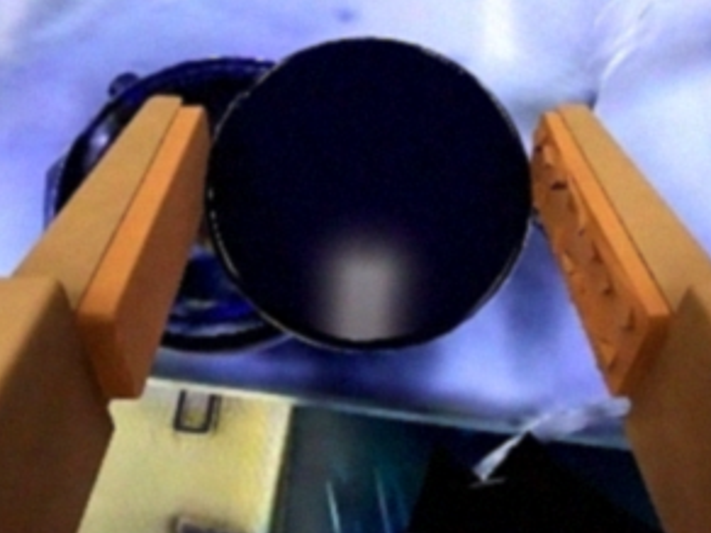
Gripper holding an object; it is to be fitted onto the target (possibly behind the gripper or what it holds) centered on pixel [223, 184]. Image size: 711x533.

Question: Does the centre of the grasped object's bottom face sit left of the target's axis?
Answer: no
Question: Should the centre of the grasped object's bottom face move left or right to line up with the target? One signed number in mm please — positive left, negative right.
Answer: +20.9
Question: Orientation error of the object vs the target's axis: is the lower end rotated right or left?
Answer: right
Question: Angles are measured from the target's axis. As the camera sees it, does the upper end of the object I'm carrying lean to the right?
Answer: No
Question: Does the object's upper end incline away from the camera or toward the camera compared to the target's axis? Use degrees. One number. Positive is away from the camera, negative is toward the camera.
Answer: -6.2
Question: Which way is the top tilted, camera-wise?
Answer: Toward the camera.
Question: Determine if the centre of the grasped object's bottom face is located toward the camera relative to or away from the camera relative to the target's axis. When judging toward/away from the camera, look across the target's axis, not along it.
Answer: toward
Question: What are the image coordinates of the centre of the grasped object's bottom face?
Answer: x=369, y=182
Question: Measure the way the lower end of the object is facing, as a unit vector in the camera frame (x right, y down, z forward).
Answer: [-0.05, 0.38, 0.92]
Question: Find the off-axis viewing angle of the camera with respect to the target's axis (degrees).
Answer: 26.4°
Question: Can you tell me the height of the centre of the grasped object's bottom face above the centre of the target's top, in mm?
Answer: 9.6 mm
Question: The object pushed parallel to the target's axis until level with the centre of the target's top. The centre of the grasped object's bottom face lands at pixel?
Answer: x=364, y=209
